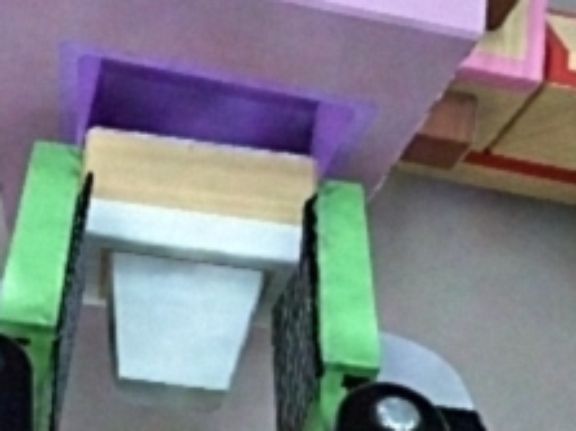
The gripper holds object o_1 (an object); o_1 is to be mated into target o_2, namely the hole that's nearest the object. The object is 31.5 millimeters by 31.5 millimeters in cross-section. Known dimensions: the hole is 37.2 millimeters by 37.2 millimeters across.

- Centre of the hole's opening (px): (202, 143)
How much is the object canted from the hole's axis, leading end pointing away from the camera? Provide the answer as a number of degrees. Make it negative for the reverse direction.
-1
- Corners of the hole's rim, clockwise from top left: (77, 52), (358, 108), (300, 216), (76, 171)
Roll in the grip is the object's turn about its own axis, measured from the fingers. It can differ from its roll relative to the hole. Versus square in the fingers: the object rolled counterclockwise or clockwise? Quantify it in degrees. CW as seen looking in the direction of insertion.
0°
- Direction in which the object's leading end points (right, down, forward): [0.11, -0.93, 0.35]
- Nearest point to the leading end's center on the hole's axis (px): (196, 175)
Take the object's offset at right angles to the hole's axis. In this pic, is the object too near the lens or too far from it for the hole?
Too far
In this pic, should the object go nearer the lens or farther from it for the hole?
Nearer
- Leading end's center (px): (193, 185)
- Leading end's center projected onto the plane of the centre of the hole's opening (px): (198, 153)
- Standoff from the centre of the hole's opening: 5.3 mm
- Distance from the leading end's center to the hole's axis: 3.4 mm
